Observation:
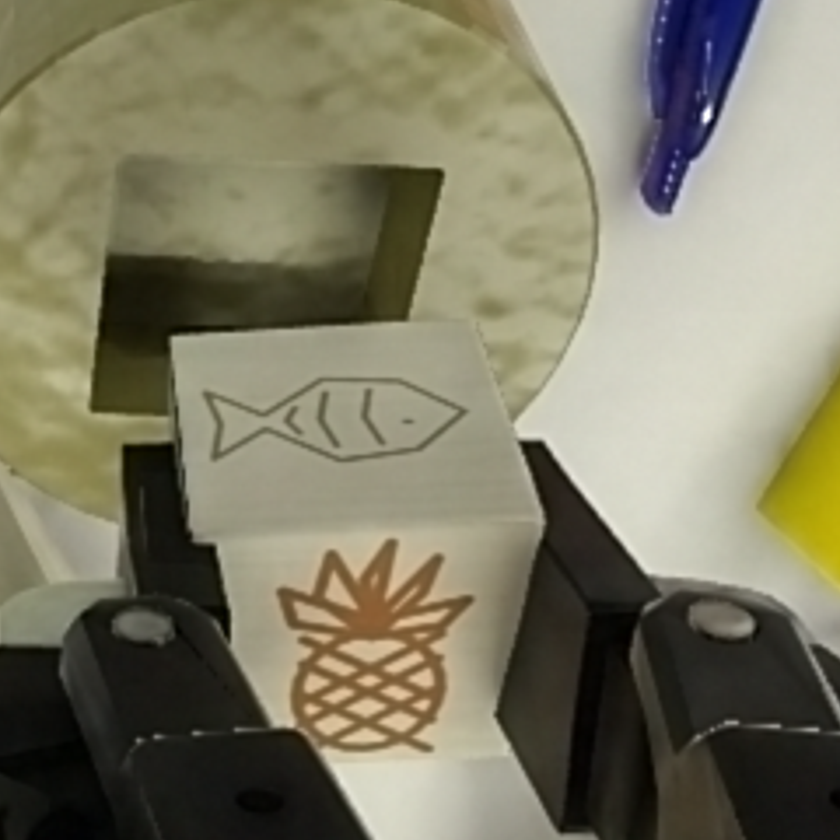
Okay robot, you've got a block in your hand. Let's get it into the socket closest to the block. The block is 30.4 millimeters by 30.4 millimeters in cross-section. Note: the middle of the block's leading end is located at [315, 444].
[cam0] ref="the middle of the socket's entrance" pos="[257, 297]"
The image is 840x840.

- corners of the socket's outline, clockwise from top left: [116, 153], [447, 167], [381, 423], [87, 413]
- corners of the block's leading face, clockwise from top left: [166, 332], [476, 313], [451, 546], [172, 562]
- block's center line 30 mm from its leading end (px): [359, 647]
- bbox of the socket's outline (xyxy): [87, 153, 447, 423]
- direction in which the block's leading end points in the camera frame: [-0.01, -0.62, 0.78]
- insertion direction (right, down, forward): [-0.03, -0.66, 0.75]
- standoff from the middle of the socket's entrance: 22.7 mm
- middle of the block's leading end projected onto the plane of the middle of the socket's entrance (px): [286, 315]

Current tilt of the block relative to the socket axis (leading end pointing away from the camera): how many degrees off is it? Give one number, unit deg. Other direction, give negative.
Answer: 3.0

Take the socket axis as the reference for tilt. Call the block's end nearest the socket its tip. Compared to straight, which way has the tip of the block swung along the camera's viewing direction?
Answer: Away from the camera

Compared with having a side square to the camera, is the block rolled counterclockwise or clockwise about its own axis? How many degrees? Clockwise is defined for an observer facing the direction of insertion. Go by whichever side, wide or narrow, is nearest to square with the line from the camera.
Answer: clockwise, 11.1 degrees

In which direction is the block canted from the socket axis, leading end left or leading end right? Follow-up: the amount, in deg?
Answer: right, 0.4 degrees

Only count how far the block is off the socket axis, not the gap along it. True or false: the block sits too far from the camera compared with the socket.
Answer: True

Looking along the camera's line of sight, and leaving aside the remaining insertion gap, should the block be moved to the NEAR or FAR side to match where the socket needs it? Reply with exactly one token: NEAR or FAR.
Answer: NEAR

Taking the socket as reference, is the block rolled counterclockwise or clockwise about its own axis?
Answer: counterclockwise

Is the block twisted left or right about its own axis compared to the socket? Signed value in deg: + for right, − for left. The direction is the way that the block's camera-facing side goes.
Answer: -7.7

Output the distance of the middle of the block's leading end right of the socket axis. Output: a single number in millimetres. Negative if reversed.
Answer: 2.7

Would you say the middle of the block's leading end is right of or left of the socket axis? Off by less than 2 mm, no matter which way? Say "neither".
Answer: right

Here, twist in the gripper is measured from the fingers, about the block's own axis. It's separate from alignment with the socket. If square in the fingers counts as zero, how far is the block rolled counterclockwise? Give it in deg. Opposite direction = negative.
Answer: 5.1
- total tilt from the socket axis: 3.0 degrees
